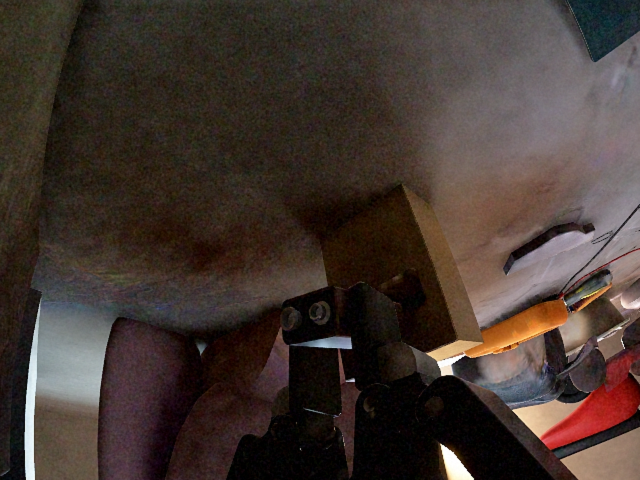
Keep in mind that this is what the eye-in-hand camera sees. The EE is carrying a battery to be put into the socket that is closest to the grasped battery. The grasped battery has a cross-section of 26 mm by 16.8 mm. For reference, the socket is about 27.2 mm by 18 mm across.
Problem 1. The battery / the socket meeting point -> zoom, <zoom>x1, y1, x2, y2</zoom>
<zoom>240, 200, 470, 430</zoom>
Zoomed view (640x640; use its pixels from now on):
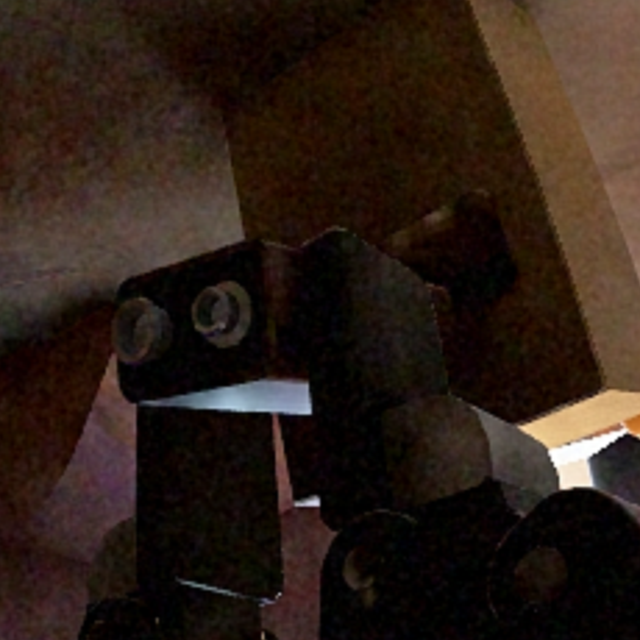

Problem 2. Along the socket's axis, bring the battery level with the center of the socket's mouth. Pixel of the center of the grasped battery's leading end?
[395, 354]

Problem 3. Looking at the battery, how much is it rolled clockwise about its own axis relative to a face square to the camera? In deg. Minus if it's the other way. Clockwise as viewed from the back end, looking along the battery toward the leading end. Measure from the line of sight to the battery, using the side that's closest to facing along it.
-17

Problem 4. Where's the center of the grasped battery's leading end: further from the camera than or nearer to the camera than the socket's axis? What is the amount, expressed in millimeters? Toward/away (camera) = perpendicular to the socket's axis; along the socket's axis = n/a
further, 3.4 mm

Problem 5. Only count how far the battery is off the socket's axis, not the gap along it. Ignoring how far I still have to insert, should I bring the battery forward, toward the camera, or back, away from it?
I should bring it forward.

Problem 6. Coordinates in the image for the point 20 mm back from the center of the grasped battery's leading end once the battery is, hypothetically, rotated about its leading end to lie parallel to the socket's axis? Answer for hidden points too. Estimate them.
[304, 339]

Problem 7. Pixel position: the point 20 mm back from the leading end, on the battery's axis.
[310, 343]

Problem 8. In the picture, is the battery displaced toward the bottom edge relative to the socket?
Yes

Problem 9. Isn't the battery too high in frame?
No

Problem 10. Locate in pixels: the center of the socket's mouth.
[432, 270]

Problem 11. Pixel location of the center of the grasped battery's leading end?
[386, 353]

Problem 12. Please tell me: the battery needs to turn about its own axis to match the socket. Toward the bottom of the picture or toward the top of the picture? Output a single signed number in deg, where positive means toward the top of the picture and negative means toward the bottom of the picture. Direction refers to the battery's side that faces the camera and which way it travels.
9

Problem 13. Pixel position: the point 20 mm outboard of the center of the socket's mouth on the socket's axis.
[355, 247]

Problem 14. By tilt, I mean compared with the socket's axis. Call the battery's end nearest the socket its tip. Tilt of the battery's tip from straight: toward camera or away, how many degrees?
Away, 4°

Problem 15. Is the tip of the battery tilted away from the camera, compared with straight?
Yes

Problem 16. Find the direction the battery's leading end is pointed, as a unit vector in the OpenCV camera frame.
[0.67, 0.28, 0.69]

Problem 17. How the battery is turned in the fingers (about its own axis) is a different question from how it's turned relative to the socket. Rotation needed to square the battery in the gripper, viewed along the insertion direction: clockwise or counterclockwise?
Counterclockwise

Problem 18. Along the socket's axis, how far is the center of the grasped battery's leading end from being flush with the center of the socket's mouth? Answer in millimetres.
2.3 mm
